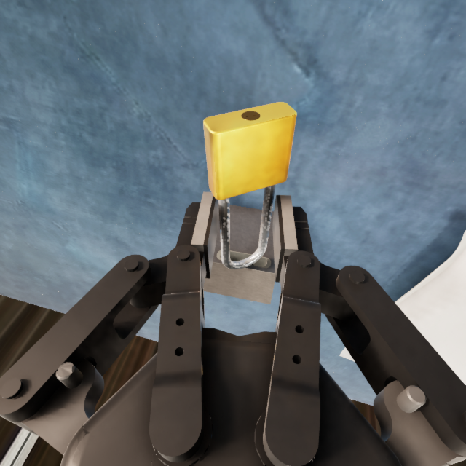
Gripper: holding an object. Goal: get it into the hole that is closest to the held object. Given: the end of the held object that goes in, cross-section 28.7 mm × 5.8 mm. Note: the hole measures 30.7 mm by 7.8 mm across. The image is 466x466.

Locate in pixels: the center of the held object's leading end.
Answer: (243, 266)
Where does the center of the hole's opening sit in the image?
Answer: (243, 258)
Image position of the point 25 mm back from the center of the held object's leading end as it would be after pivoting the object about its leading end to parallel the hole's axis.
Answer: (245, 239)
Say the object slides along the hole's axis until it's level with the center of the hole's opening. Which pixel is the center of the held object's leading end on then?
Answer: (243, 268)
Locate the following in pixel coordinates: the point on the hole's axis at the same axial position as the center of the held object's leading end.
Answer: (243, 256)
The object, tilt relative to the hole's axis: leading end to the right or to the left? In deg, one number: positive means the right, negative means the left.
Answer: 1.1
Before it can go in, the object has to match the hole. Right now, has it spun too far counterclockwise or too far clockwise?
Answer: counterclockwise
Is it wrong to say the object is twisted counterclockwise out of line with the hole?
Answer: No
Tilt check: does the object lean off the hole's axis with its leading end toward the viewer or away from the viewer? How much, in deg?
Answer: away, 0.9 degrees
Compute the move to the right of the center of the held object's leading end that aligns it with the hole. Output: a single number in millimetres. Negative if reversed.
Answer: -0.4
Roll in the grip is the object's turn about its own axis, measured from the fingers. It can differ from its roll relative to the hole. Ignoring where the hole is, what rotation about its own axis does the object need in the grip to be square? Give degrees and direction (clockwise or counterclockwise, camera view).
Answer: 26.2° clockwise
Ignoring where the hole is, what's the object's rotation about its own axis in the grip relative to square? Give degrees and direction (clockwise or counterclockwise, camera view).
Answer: 26.2° counterclockwise
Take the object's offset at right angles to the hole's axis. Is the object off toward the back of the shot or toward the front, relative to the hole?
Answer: Toward the front
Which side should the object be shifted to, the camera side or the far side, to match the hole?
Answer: The far side, 7.7 mm.
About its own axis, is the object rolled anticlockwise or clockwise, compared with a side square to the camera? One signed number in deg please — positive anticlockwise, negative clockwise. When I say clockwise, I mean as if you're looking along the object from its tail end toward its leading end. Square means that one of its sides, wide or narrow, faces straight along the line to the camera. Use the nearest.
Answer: 24.9
